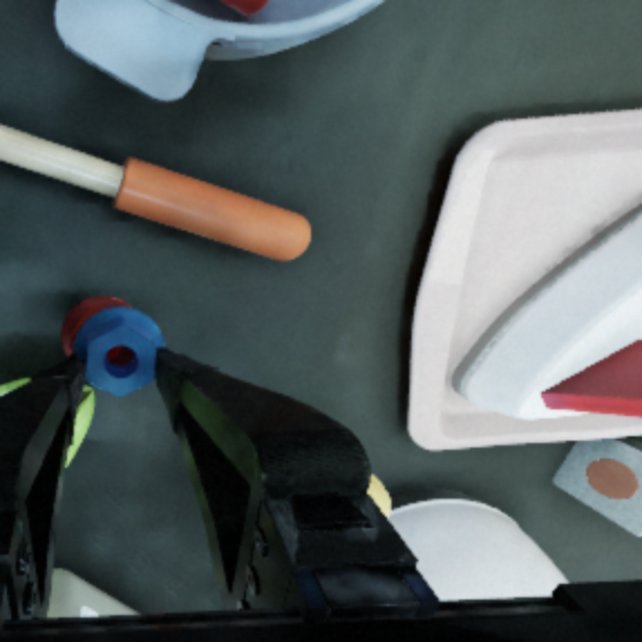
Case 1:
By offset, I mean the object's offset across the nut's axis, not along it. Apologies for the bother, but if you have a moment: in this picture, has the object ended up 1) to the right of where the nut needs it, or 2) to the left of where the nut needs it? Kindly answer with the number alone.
1

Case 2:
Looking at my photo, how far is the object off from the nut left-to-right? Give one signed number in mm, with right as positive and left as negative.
+5.6 mm
